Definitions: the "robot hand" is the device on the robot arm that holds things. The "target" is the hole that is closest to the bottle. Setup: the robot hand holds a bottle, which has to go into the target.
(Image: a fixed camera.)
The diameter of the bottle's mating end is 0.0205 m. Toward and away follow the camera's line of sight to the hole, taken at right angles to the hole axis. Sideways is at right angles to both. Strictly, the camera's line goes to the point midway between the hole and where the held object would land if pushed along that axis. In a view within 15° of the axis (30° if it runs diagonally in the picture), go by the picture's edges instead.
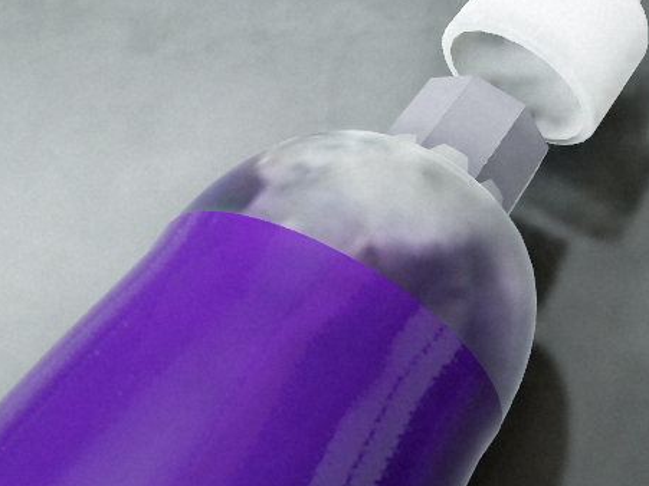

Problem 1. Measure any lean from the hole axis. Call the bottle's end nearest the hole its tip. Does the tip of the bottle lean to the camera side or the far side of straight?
It leans to the far side, by 11°.
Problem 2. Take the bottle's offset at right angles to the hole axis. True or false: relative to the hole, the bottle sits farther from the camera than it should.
True
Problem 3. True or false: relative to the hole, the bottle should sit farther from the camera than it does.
False
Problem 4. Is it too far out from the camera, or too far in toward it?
Too far out from the camera, 5.8 mm.
